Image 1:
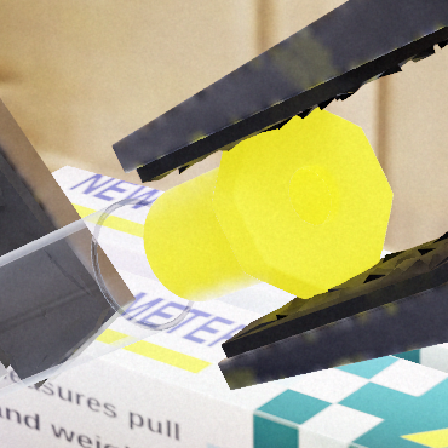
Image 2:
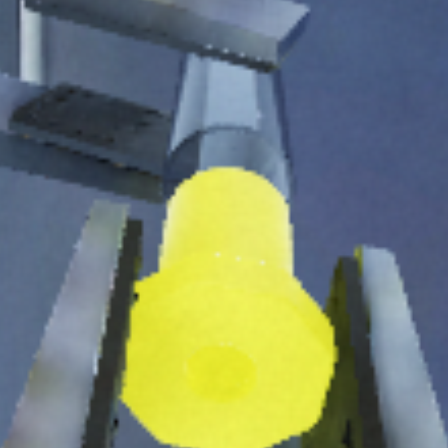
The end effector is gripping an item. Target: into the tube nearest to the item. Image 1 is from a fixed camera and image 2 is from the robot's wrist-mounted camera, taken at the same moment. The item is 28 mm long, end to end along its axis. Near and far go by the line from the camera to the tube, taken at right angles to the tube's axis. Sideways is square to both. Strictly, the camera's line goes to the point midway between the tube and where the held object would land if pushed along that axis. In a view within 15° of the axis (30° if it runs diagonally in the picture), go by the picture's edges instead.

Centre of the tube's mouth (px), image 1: (147, 263)
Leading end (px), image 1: (191, 244)
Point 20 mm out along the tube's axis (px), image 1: (244, 220)
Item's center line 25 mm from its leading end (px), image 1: (299, 201)
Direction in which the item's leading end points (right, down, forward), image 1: [-0.44, 0.14, 0.89]
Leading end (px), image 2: (228, 218)
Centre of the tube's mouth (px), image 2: (228, 188)
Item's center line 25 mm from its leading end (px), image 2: (221, 351)
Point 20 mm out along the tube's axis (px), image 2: (227, 257)
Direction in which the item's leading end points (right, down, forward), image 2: [0.08, -0.40, 0.91]
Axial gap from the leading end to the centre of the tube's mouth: 9 mm
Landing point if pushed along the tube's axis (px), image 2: (228, 188)
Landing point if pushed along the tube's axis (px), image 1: (147, 263)
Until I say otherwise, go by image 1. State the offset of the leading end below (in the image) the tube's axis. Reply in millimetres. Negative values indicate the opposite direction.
0
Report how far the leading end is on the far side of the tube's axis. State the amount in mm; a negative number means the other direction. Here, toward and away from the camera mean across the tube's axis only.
0
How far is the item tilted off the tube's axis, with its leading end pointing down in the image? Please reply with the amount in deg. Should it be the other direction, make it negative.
-1
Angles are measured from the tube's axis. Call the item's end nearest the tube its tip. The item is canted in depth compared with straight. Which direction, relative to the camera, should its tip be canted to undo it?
Toward the camera
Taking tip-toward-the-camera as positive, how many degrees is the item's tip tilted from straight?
-9 degrees
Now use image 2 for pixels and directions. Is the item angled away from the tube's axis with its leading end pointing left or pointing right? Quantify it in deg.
Right, 1°
